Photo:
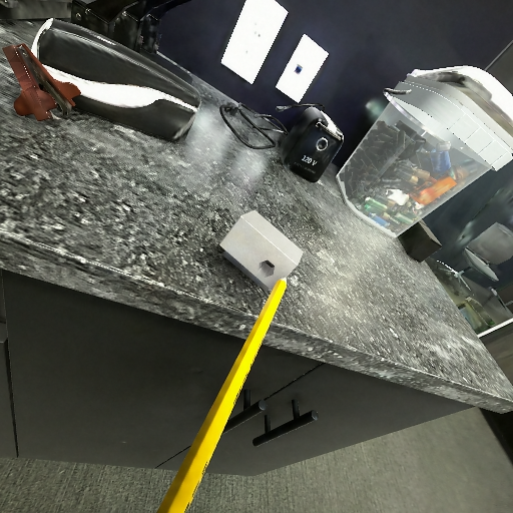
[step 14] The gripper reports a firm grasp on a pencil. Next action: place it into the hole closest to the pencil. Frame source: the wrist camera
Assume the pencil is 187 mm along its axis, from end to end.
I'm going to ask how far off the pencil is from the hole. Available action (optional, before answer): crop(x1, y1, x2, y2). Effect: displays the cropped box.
crop(230, 220, 340, 330)
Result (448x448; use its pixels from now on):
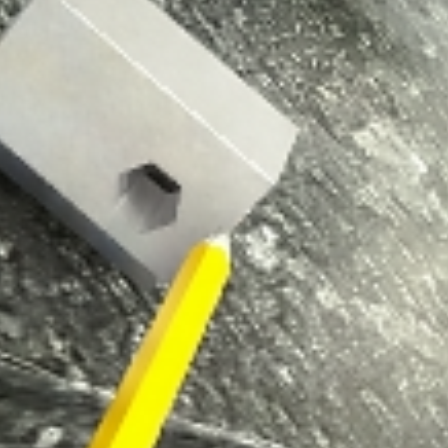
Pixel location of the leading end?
x=224, y=231
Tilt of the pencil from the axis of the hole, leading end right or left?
Right
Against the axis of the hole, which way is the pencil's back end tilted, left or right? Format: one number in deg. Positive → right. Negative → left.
-3
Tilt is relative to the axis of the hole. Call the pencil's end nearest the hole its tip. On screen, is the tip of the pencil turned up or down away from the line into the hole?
up
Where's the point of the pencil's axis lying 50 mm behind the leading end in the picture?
x=139, y=408
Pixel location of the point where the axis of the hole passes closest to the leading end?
x=143, y=202
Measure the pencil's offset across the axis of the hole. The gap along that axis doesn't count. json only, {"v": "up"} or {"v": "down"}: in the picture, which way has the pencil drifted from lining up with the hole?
{"v": "down"}
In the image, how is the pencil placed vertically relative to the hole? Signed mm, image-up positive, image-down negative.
-4 mm
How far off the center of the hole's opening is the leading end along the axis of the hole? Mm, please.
2 mm
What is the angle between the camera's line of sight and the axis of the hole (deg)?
24°
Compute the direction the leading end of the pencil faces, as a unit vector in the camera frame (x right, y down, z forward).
[0.32, -0.41, 0.85]
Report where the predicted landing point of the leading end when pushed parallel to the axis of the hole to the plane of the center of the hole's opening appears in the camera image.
x=226, y=227
